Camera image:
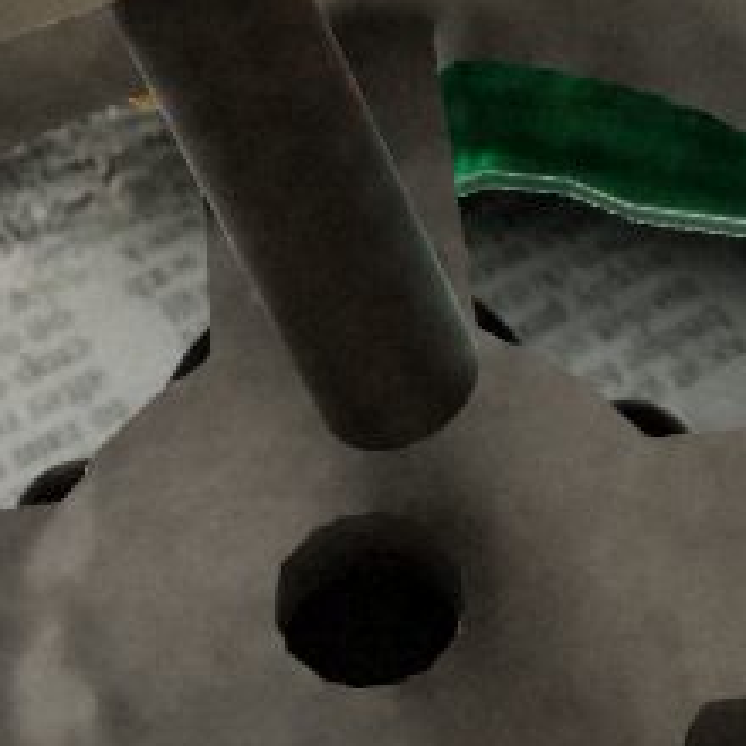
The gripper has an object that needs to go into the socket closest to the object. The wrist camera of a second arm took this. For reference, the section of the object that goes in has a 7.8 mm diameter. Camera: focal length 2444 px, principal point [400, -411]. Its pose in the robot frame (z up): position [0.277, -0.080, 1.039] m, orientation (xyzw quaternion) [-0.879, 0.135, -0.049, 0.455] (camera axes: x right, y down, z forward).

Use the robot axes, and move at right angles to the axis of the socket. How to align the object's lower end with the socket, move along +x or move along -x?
-x
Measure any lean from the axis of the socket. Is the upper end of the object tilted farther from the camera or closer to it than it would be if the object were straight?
farther
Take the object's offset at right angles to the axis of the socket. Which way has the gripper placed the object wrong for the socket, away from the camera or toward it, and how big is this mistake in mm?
Away from the camera, 7.9 mm.
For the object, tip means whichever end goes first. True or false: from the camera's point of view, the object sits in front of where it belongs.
False
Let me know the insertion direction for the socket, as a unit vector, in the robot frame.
[0.00, 0.00, -1.00]
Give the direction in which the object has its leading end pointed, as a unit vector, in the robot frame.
[0.25, -0.15, -0.95]
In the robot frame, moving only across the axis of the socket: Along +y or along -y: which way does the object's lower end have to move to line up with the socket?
-y
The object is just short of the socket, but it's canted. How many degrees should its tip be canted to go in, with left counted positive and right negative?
+16.4°
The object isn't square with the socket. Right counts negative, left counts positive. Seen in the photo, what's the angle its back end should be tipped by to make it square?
-16.4°
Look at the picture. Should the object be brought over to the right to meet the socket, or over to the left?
left
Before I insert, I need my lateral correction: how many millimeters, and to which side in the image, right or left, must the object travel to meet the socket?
2.0 mm, left
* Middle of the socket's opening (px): [368, 597]
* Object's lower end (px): [398, 379]
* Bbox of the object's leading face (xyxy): [318, 311, 479, 451]
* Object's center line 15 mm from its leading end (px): [285, 148]
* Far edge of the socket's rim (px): [364, 514]
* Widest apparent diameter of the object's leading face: 173 px
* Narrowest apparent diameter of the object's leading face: 126 px
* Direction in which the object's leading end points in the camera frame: [0.32, 0.81, 0.49]
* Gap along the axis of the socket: 4.5 mm
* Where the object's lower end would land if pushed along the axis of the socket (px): [402, 440]
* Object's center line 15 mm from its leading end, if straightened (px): [385, 156]
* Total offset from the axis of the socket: 8.1 mm
